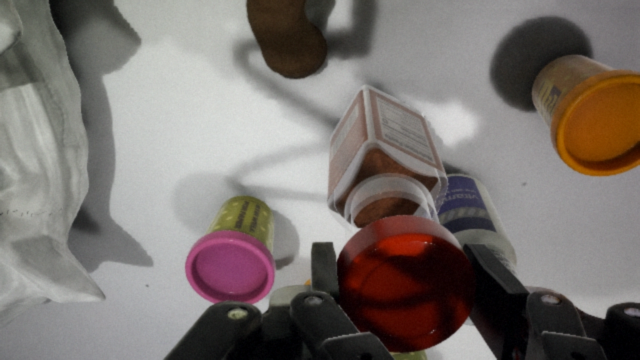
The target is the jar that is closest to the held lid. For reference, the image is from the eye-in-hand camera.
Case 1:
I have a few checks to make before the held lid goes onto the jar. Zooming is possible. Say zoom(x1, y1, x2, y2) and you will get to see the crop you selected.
zoom(270, 80, 540, 350)
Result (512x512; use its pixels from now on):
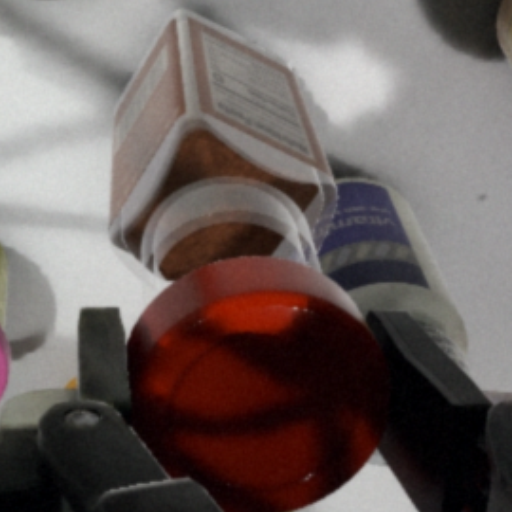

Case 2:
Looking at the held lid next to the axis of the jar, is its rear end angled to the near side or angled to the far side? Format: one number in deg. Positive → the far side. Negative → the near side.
-8

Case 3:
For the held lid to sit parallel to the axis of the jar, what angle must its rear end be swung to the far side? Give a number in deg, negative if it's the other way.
8

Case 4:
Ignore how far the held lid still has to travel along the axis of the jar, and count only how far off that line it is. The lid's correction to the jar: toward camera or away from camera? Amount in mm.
Away from camera, 7.1 mm.

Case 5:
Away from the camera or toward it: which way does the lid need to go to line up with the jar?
away

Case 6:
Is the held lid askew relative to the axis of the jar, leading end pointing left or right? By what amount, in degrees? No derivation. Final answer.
left, 6°
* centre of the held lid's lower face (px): (245, 368)
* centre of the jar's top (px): (231, 288)
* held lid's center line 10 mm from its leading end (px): (257, 400)
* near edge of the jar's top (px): (220, 212)
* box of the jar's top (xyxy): [142, 211, 321, 358]
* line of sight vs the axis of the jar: 36°
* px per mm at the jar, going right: 4.7
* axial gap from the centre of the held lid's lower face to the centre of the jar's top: 33.9 mm
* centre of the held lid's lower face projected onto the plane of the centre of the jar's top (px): (229, 261)
